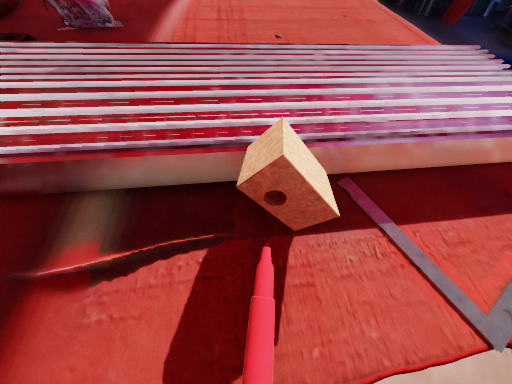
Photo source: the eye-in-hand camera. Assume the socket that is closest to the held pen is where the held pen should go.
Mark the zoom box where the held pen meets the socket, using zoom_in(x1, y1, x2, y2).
zoom_in(180, 180, 340, 340)
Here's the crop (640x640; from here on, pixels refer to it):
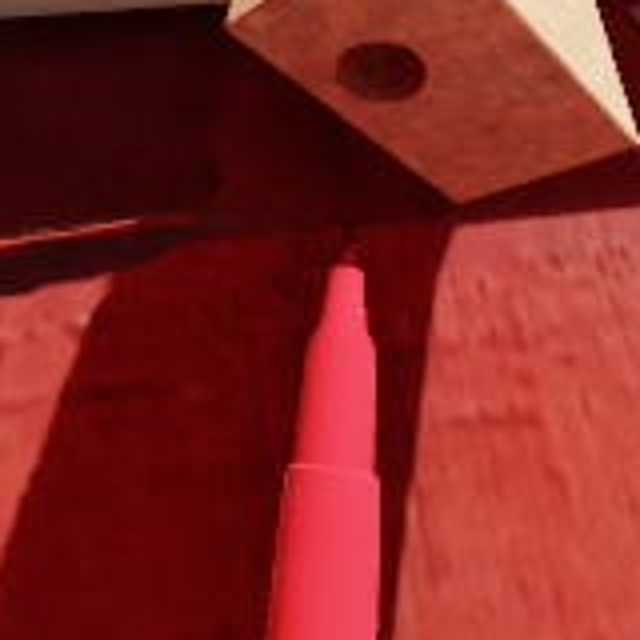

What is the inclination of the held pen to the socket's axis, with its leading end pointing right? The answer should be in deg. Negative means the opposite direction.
0
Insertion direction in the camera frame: [0.11, -0.72, 0.69]
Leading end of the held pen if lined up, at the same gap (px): x=375, y=194
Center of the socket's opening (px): x=379, y=74
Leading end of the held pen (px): x=350, y=217

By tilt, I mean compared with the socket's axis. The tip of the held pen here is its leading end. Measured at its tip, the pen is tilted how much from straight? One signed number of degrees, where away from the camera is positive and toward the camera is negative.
-5°

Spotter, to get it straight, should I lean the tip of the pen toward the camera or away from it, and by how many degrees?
Away from the camera, 5°
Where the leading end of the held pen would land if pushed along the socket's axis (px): x=358, y=100

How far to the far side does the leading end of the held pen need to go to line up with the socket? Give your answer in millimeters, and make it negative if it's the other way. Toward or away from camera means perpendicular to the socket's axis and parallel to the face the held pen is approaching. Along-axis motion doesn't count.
-7

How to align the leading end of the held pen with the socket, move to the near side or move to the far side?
Near side

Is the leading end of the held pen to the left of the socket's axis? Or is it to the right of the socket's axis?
Left

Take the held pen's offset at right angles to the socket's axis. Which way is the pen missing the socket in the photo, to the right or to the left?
It's missing it to the left.
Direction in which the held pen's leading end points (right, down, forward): [0.11, -0.78, 0.62]
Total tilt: 5°
